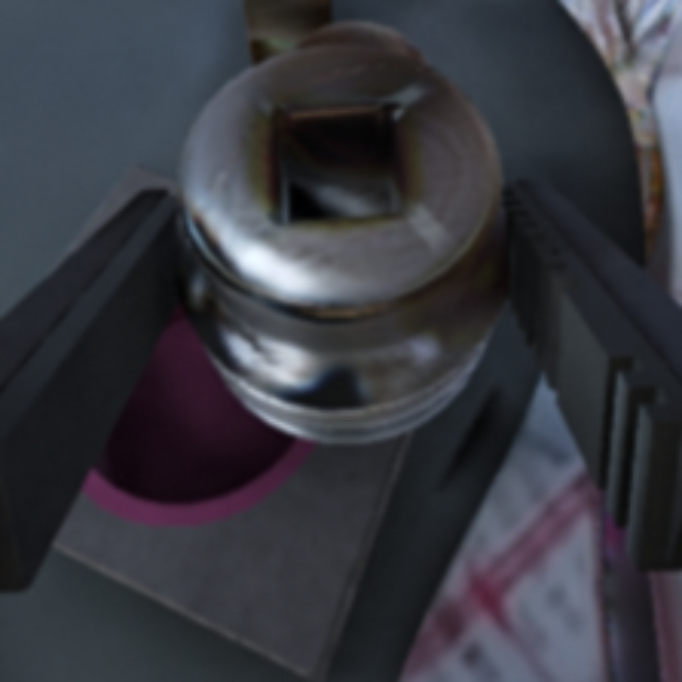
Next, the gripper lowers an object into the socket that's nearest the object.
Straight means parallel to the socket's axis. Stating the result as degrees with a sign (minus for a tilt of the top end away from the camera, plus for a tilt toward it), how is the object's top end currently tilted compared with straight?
+4°

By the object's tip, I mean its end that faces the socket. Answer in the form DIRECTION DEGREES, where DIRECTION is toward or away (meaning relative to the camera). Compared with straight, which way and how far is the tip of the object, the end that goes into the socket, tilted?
away 4

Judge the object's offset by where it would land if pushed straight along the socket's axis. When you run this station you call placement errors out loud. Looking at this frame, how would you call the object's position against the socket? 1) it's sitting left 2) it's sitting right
2

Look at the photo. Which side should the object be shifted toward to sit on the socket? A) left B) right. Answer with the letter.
A

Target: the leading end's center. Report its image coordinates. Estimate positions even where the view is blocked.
(347, 296)

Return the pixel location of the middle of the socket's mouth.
(195, 369)

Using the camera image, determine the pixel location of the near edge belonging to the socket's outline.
(219, 497)

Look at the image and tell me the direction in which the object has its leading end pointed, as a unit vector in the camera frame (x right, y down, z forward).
[0.00, 0.53, 0.85]

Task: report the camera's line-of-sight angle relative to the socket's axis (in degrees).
24°

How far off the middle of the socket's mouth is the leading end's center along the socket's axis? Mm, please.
25 mm

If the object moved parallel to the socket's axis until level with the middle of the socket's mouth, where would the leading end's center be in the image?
(348, 359)
